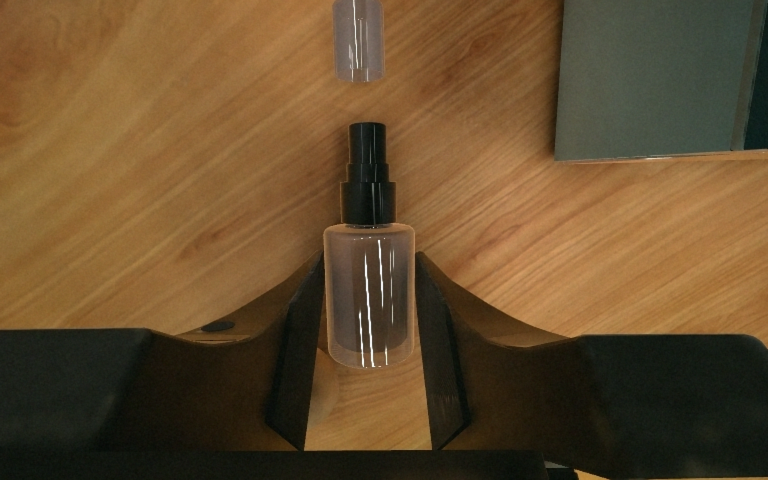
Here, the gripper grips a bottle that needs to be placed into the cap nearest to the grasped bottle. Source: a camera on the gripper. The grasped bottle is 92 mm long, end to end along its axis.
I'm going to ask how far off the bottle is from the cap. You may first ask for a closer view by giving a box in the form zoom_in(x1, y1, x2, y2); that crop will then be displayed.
zoom_in(260, 30, 490, 260)
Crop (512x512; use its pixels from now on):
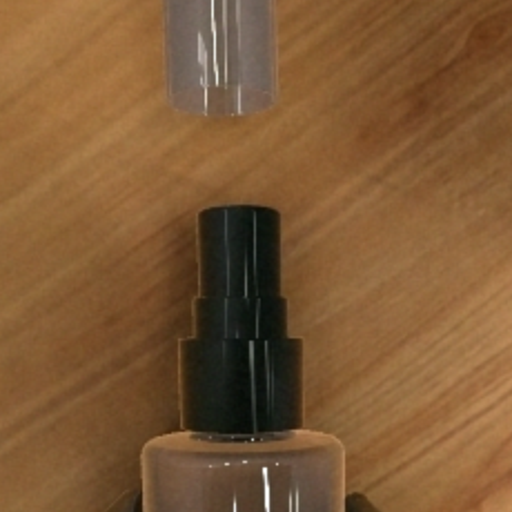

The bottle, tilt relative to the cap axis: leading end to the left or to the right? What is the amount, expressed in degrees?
right, 1°
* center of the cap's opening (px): [222, 102]
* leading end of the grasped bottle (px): [239, 210]
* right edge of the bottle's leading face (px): [281, 210]
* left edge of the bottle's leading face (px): [196, 210]
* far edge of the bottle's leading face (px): [238, 217]
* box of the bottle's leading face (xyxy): [196, 203, 281, 217]
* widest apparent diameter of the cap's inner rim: 103 px
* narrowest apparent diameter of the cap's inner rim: 28 px
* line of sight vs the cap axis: 76°
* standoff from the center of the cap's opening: 18.2 mm
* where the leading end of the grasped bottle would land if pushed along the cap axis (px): [236, 97]
